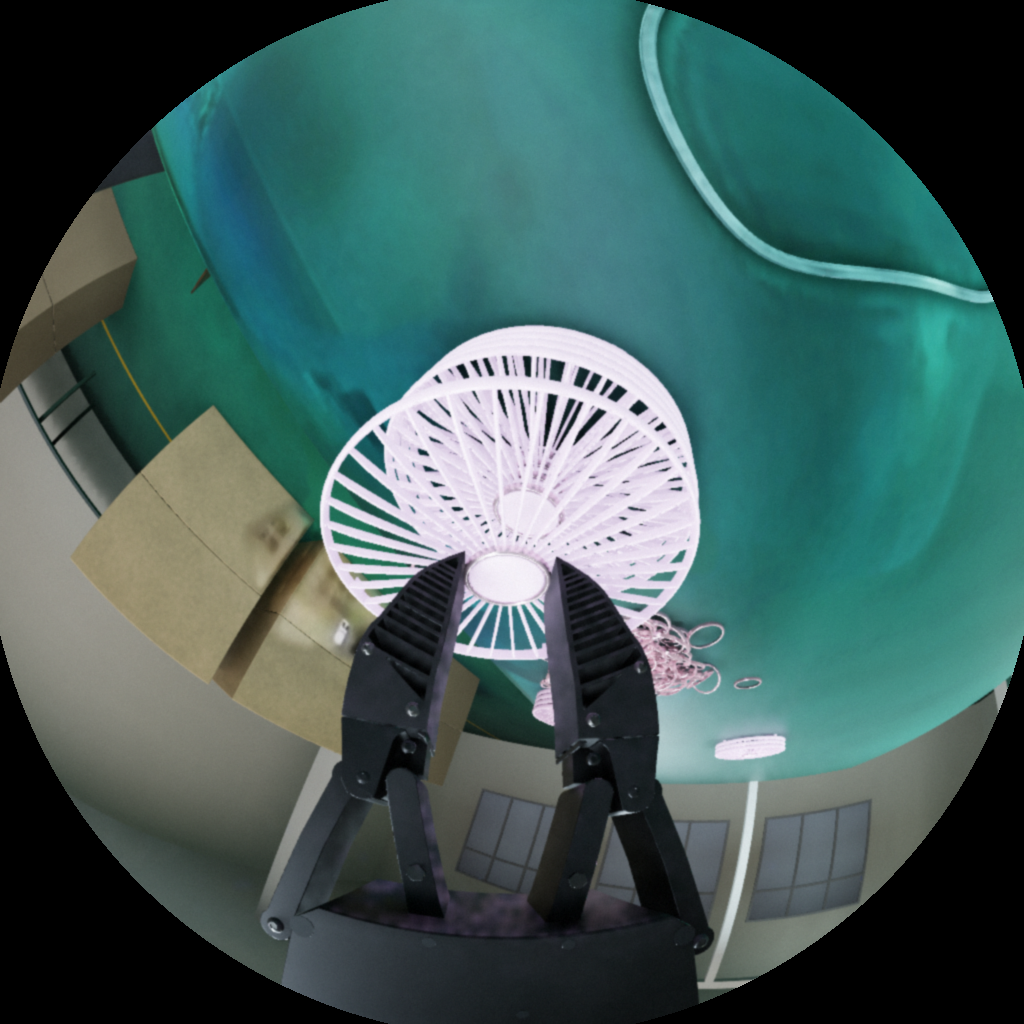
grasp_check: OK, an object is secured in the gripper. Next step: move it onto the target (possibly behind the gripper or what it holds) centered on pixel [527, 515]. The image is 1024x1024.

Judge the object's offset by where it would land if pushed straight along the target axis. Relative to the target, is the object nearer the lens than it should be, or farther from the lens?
Nearer
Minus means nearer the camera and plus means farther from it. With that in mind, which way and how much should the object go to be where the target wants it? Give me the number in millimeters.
+1.7 mm
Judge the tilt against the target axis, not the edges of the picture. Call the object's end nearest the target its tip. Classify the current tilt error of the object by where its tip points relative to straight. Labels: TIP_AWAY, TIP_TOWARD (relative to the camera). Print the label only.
TIP_AWAY
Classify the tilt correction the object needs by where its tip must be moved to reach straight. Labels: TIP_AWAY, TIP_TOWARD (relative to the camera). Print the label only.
TIP_TOWARD
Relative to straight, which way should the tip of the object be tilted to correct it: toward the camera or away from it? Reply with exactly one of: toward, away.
toward
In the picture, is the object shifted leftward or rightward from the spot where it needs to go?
It's shifted leftward.
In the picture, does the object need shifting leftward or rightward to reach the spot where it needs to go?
It needs shifting rightward.
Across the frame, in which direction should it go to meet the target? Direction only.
right
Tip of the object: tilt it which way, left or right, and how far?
12° to the right
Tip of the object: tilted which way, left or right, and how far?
12° to the left
